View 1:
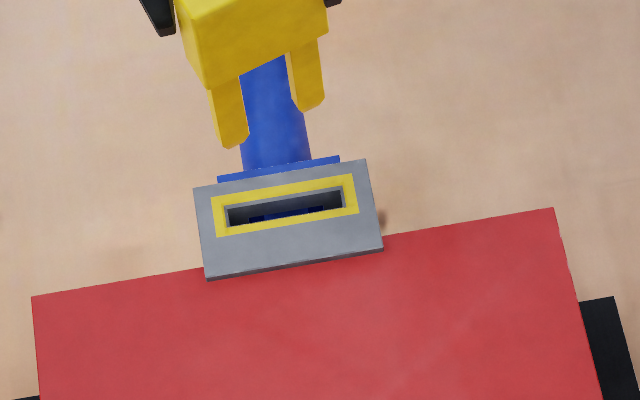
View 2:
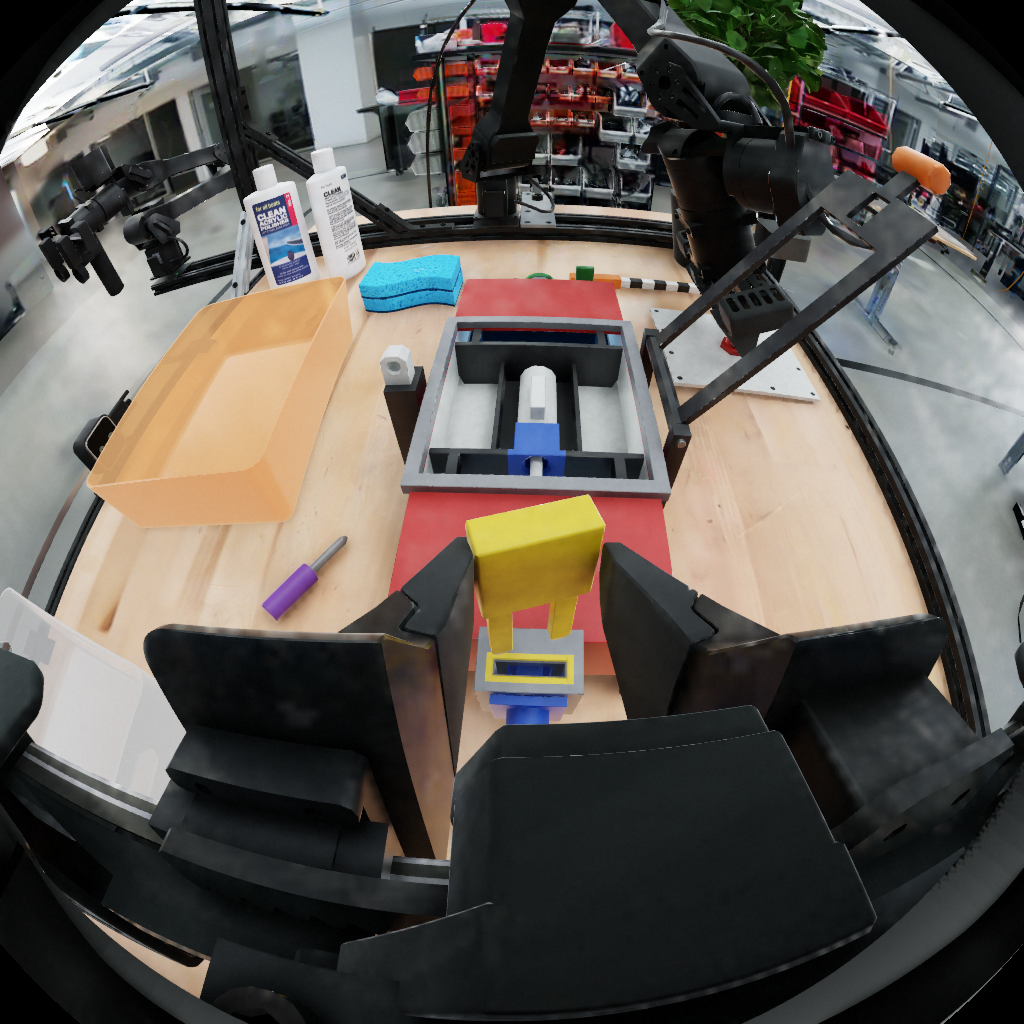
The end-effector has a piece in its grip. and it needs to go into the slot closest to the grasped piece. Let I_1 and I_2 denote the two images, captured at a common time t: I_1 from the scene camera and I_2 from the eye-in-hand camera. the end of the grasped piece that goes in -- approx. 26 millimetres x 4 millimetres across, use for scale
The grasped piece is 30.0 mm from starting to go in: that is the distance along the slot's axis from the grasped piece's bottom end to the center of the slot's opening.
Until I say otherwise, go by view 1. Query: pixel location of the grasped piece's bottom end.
[272, 125]
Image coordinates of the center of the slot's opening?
[284, 205]
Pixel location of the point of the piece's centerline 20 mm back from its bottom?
[264, 77]
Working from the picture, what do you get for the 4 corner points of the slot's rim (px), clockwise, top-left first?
[223, 204], [341, 184], [345, 206], [226, 226]
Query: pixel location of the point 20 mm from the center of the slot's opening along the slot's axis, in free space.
[275, 153]
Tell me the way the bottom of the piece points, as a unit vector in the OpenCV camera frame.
[0.07, 0.49, 0.87]
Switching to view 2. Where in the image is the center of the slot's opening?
[529, 668]
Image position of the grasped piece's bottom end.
[530, 644]
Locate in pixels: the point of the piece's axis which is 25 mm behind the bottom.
[532, 605]
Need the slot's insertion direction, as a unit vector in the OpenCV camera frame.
[0.02, 0.58, 0.82]
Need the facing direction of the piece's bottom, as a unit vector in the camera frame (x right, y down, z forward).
[0.01, 0.67, 0.74]
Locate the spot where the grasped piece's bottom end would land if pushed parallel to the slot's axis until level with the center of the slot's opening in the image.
[529, 668]
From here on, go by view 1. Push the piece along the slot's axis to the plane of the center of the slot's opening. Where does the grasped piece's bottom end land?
[285, 204]
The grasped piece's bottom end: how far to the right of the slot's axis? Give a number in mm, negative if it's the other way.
0.3
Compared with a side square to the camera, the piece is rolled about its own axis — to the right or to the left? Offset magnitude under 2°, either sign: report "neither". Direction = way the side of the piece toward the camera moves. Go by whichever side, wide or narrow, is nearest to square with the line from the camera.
right
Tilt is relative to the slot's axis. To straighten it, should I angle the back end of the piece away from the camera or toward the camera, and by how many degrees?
Away from the camera, 7.1 degrees
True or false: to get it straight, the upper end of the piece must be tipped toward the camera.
False
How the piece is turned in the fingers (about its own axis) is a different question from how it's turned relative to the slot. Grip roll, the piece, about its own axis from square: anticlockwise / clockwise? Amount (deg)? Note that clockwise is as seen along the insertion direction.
15.2° anticlockwise
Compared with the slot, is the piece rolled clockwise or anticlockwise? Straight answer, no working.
anticlockwise
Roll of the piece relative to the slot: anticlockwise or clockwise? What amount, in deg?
18.8° anticlockwise
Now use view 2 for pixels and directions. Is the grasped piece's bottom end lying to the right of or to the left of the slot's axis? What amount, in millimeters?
0.3 mm left
